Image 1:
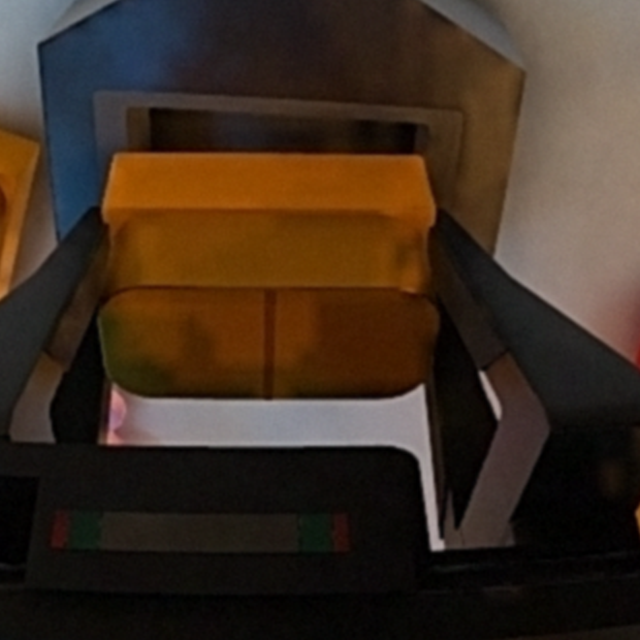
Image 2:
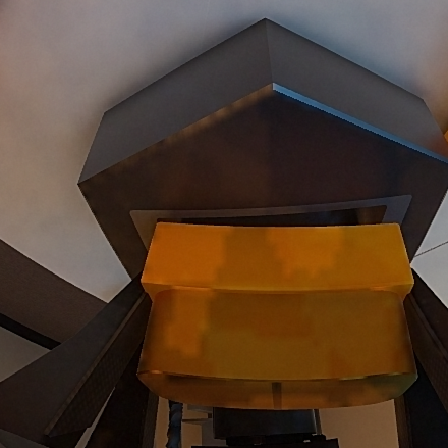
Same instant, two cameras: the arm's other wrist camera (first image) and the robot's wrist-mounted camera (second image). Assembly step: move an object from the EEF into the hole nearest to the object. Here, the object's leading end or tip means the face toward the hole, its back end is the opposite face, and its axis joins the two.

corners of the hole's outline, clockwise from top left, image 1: (125, 106), (429, 124), (413, 252), (132, 234)
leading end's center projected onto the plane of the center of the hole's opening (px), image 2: (275, 238)
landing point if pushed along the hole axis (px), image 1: (270, 197)
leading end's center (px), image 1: (267, 214)
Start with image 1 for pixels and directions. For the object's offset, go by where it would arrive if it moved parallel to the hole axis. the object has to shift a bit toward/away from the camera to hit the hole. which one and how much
toward, 4.0 mm
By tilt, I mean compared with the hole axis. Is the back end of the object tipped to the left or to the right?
right
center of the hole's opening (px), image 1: (273, 181)
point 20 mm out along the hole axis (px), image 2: (279, 307)
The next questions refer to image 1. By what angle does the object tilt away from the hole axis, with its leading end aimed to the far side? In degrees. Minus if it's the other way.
-5
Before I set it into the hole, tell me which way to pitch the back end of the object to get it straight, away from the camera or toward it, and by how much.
Toward the camera by 5°
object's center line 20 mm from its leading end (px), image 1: (268, 276)
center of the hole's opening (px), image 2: (273, 245)
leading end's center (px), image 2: (277, 260)
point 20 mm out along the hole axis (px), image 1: (266, 231)
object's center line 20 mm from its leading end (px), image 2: (277, 324)
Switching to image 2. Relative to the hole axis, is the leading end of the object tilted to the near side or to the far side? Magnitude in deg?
5 deg to the far side
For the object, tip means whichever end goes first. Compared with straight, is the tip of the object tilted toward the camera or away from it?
The tip is tilted 5° away from the camera.
